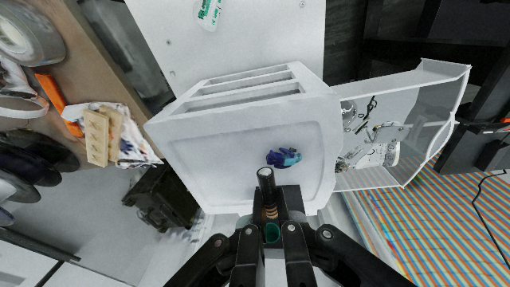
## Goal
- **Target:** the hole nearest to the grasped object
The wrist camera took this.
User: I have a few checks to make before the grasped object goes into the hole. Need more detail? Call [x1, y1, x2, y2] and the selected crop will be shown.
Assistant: [240, 160, 340, 260]
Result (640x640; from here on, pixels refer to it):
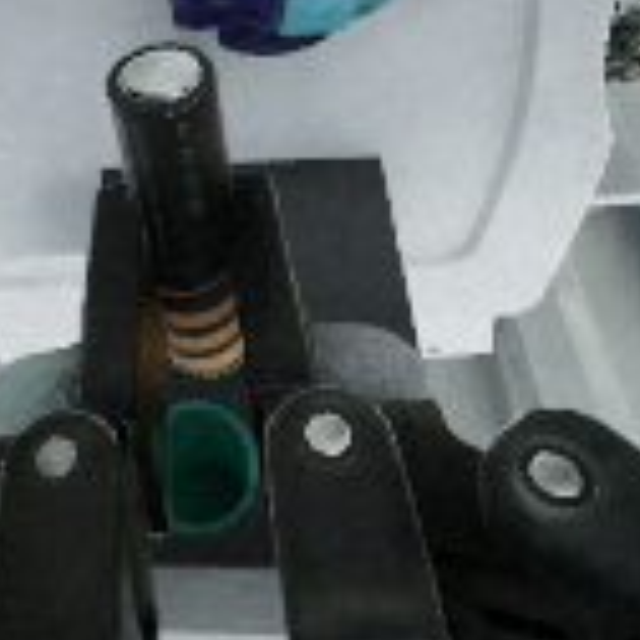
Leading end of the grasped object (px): (210,340)
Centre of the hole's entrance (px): (195,464)
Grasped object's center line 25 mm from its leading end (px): (187,220)
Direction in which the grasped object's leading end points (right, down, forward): [0.18, 0.87, 0.46]
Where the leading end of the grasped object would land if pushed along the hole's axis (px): (225,431)
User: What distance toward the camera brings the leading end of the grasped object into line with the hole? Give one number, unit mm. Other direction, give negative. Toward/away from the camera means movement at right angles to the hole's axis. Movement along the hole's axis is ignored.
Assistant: 4.1
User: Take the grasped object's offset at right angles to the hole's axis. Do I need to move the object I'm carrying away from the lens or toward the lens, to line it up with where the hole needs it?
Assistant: I need to move it toward the lens.
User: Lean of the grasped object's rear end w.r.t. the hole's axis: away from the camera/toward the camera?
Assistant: Away
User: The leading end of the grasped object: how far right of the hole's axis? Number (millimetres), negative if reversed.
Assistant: 5.9
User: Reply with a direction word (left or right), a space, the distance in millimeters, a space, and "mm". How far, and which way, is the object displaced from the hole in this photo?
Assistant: right 5.9 mm
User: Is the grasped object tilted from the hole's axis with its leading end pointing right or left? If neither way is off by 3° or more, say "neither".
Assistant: neither
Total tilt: 8°
